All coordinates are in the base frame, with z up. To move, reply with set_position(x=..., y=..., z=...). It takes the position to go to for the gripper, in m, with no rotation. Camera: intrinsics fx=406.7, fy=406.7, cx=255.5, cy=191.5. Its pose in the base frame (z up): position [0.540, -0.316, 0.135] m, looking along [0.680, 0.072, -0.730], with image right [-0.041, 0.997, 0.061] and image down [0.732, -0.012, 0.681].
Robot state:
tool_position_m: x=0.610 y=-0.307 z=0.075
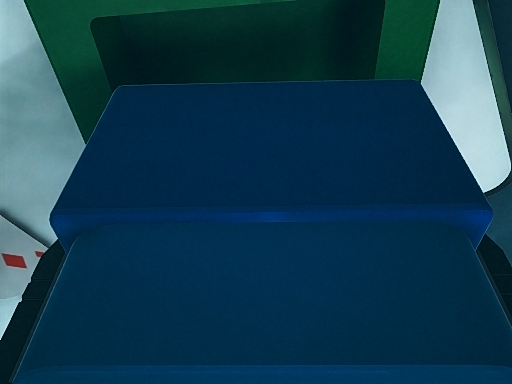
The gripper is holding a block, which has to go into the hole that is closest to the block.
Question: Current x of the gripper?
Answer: 0.610 m
